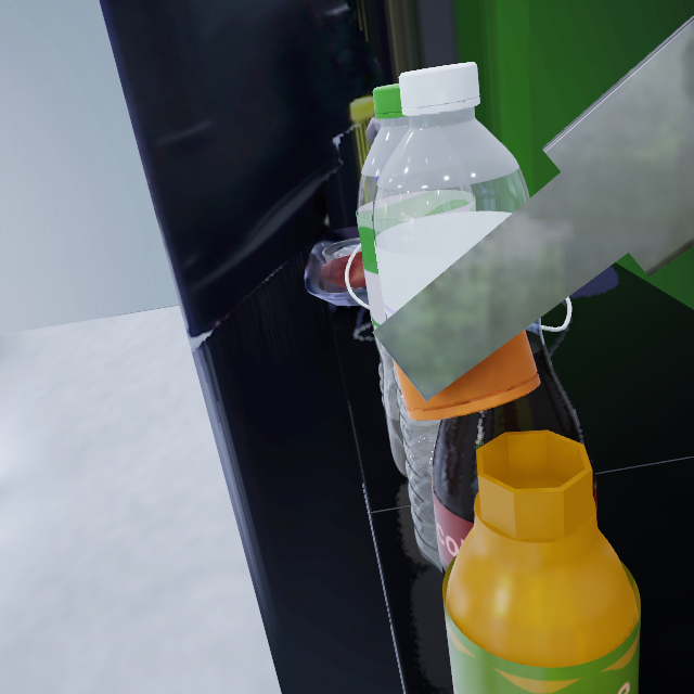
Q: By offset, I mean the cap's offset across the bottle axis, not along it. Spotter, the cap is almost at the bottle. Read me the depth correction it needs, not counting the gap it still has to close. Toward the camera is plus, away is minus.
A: +8.8 mm
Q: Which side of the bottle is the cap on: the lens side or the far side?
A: the far side
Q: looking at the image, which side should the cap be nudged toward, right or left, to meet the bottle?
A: right
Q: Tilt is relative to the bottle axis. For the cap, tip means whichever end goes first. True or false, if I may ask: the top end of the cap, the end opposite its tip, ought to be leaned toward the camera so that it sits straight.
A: True
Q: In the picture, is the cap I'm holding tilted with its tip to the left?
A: No
